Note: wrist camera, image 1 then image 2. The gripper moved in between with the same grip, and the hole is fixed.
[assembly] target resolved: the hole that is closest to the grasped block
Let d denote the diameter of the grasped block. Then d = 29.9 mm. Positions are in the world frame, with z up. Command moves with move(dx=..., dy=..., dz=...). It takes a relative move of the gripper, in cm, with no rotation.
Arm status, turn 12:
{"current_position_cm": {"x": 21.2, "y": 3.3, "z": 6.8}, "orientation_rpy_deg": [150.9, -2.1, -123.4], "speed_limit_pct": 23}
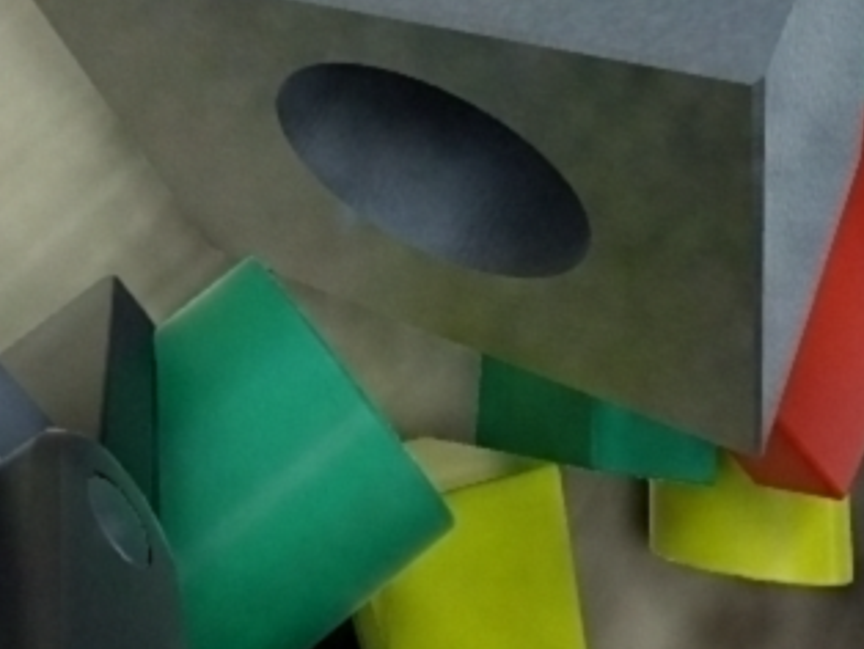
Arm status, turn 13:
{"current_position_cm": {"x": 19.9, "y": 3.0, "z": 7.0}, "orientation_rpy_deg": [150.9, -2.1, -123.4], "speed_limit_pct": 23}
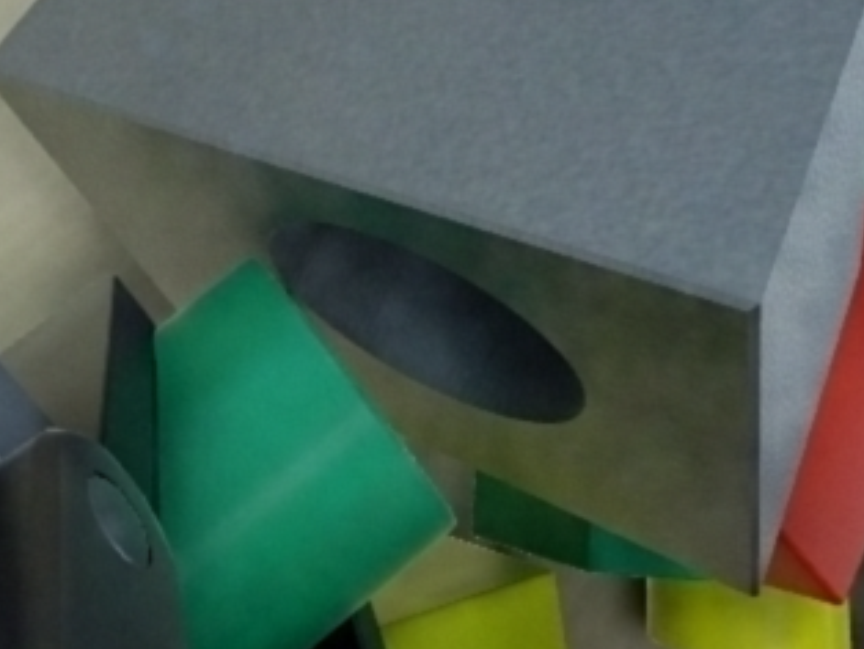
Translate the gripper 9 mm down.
move(dx=0.0, dy=0.0, dz=-0.9)
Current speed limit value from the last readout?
23%
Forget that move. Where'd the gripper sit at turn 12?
{"x": 21.2, "y": 3.3, "z": 6.8}
